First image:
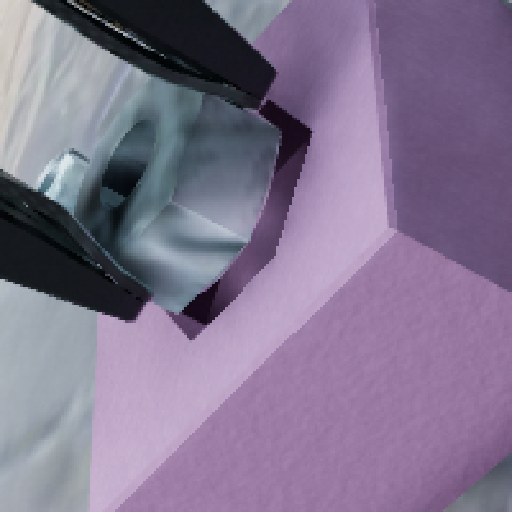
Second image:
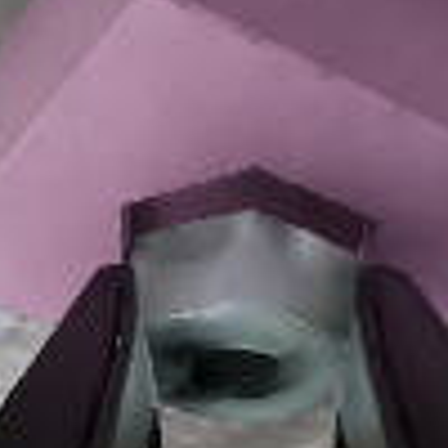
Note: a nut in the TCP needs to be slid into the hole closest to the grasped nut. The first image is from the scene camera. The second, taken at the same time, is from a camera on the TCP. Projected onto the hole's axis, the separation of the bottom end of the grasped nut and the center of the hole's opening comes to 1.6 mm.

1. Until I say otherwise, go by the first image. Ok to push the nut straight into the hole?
Yes. It's lined up and straight, so guide it straight in.
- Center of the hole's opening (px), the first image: (231, 217)
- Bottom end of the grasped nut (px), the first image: (217, 209)
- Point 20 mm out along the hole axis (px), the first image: (48, 120)
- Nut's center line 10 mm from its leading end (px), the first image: (127, 163)
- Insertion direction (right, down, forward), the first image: [0.82, 0.45, 0.36]
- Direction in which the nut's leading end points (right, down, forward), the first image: [0.81, 0.44, 0.38]
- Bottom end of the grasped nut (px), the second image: (245, 275)
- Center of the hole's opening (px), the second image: (245, 259)
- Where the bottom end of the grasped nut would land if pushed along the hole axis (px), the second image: (246, 260)
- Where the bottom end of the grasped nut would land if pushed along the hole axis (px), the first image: (232, 217)
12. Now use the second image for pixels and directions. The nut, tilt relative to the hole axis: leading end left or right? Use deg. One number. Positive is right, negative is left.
+1
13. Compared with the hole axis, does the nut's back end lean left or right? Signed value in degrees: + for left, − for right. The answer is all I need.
+1
